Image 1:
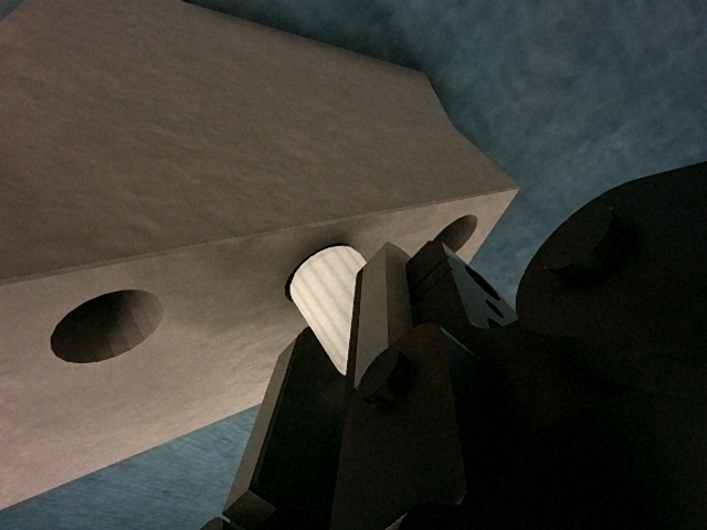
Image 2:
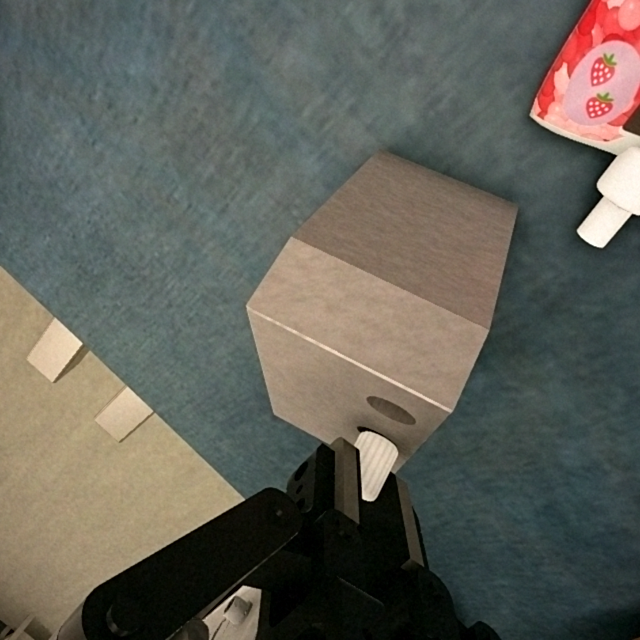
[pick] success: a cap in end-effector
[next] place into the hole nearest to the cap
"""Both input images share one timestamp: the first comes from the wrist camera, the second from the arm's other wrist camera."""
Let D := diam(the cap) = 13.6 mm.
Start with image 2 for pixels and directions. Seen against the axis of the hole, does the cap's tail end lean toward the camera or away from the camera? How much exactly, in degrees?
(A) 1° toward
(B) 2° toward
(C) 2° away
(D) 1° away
B

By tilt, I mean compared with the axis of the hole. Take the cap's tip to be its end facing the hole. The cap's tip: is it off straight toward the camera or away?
Away, by 2°.

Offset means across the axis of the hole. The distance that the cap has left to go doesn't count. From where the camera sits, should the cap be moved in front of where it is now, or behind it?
behind

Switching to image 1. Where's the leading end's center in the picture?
(321, 270)

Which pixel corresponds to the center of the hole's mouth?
(320, 273)

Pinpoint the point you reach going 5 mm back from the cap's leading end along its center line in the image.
(336, 291)

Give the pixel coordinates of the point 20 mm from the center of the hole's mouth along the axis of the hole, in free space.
(387, 362)

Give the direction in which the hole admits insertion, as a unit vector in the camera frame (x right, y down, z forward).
[-0.56, -0.69, 0.46]

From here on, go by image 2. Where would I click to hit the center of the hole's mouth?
(376, 437)

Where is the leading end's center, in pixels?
(380, 440)

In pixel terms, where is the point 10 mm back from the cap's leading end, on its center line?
(366, 468)

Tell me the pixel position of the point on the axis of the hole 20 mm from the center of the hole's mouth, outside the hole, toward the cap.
(348, 494)

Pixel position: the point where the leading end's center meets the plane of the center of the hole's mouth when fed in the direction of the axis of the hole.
(381, 439)

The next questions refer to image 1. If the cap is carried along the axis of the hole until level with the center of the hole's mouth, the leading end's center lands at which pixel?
(320, 268)
